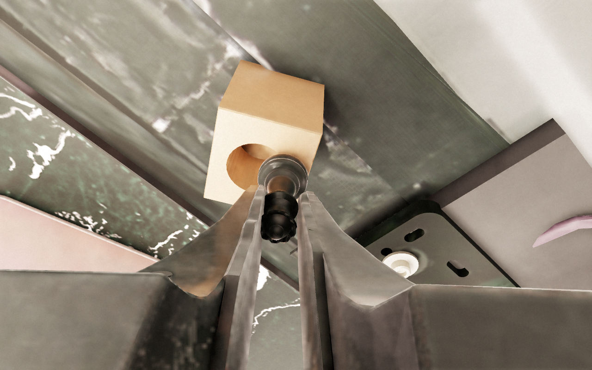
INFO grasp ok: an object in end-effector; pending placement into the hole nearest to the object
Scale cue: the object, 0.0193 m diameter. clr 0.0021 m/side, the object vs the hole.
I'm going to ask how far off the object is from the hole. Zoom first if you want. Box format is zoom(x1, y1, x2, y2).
zoom(170, 110, 370, 310)
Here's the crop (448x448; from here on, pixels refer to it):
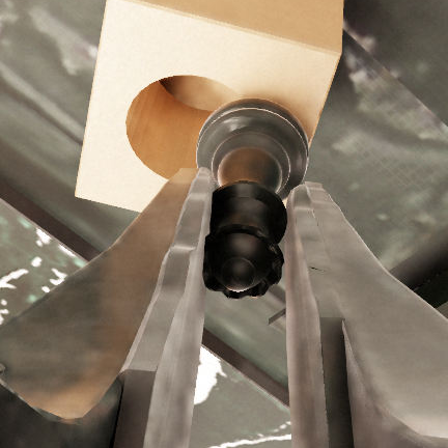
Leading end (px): (253, 148)
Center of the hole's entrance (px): (192, 132)
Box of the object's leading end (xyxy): [197, 97, 308, 196]
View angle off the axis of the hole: 35 degrees
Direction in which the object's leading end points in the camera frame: [0.03, -0.46, 0.89]
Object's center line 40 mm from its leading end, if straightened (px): (226, 312)
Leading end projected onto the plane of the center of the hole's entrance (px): (254, 139)
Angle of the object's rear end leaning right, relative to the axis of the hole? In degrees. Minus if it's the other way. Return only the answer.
0
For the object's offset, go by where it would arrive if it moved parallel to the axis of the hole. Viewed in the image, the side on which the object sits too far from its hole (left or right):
Right
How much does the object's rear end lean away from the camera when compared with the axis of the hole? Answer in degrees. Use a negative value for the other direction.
-10
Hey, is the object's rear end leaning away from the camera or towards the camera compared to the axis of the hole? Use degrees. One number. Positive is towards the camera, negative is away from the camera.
10
